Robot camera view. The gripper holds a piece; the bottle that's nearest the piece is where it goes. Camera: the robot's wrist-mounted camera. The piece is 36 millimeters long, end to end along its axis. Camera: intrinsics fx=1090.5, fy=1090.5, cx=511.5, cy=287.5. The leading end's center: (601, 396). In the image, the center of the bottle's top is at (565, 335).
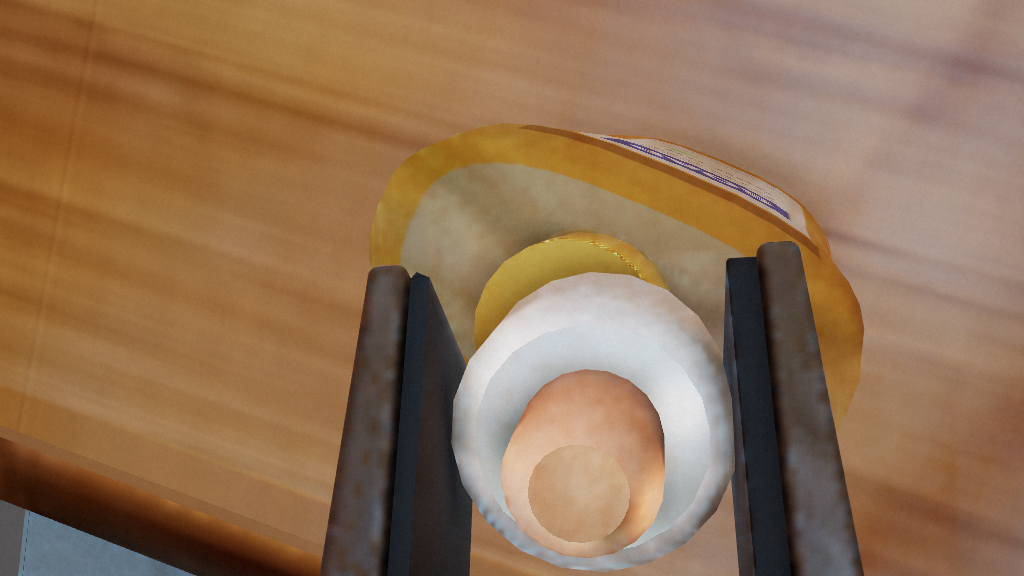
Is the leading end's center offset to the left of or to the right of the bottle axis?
right

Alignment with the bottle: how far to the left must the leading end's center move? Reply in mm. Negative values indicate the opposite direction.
6.1

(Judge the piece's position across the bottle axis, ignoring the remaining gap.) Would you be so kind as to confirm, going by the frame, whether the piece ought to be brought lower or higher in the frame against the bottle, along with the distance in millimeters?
Higher, 6.1 mm

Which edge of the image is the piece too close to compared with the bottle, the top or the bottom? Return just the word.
bottom

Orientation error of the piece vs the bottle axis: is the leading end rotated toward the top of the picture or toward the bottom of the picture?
up

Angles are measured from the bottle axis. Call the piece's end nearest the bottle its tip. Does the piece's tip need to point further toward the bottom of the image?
Yes

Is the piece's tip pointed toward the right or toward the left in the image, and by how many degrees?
Toward the left, 6°

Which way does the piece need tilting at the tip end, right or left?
Right
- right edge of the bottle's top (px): (662, 338)
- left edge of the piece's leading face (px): (476, 393)
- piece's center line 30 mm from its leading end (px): (583, 472)
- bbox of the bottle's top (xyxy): [473, 239, 661, 428]
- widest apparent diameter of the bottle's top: 191 px
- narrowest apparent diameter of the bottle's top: 183 px
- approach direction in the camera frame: [0.24, -0.11, 0.96]
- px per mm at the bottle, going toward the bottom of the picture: 7.5

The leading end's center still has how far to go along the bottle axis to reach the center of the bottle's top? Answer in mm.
Hard to tell when looking along the axis: about 4 to 19 mm. A side view would help.
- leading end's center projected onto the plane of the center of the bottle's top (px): (611, 383)
